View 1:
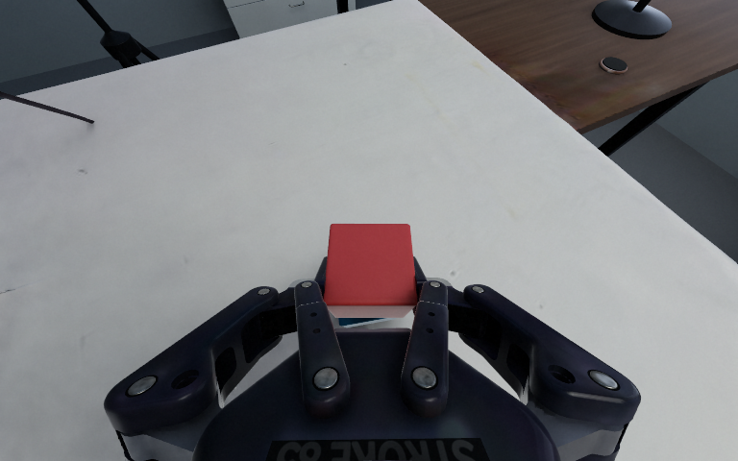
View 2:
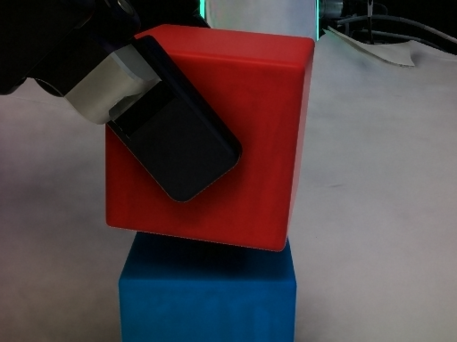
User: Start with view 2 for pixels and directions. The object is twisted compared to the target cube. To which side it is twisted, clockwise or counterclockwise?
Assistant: Clockwise
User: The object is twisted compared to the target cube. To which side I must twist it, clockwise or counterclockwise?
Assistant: Counterclockwise
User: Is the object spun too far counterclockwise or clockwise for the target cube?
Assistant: Clockwise
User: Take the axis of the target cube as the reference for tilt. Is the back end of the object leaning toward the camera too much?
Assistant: Yes
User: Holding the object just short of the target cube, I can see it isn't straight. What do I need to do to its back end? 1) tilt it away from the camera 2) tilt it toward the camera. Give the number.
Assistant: 1
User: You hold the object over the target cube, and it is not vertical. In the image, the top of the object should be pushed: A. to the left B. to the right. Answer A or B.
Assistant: A
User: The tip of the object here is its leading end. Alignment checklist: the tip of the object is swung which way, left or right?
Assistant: left
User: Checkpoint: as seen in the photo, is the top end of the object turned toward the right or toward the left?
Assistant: right
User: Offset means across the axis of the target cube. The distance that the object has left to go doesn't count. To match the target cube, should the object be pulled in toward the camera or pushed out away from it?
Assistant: Pushed out
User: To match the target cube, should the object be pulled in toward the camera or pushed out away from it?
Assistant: Pushed out
